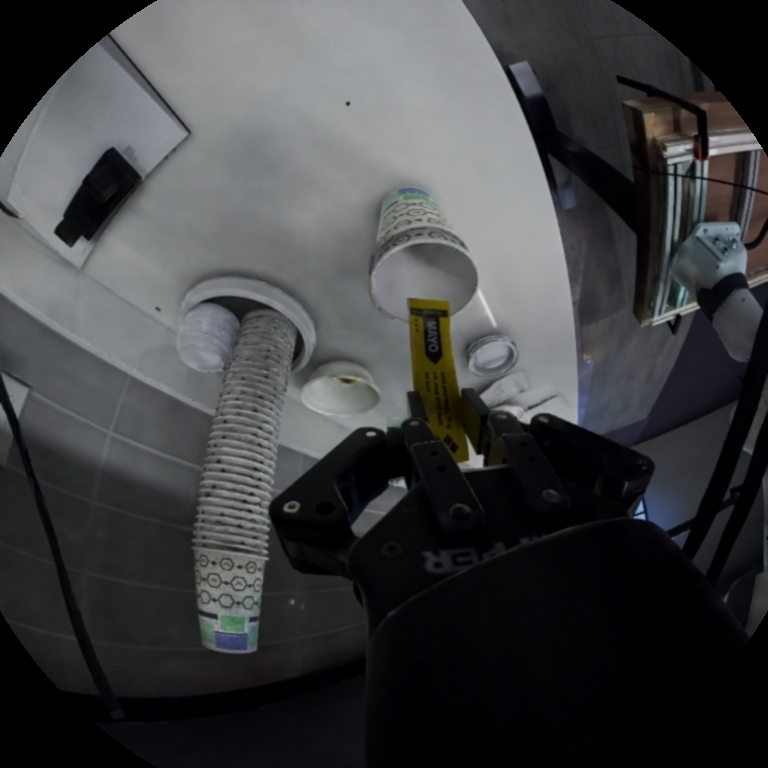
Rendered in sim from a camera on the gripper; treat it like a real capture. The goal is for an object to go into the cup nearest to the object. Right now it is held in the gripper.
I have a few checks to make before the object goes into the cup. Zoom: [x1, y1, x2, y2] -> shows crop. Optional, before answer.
[250, 100, 660, 510]
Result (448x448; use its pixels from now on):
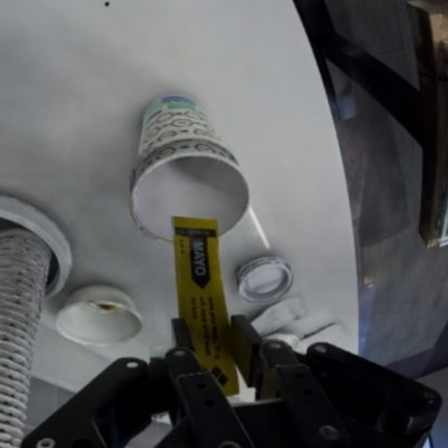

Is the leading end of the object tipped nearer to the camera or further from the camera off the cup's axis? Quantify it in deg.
Nearer, 8°

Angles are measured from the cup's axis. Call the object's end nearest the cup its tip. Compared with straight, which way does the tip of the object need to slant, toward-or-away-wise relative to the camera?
Away from the camera

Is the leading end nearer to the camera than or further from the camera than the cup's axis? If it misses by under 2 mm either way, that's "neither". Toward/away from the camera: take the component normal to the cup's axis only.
Nearer

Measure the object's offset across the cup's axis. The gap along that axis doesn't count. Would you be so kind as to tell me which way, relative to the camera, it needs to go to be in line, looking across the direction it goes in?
Away from the camera

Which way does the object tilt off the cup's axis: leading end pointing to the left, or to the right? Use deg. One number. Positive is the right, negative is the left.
+3

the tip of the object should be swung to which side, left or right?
left

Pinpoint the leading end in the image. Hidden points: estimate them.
[194, 217]

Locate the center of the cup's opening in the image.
[191, 204]

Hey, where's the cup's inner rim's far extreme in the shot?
[198, 242]

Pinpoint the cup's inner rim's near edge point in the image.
[181, 157]

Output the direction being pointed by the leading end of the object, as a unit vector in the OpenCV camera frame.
[-0.03, -0.92, 0.39]

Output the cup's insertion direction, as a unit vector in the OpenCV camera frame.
[-0.04, -0.85, 0.52]

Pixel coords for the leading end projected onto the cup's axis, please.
[197, 235]

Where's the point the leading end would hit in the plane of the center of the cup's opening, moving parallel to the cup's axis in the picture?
[188, 186]

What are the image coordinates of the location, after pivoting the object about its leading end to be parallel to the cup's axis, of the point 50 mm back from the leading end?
[206, 281]
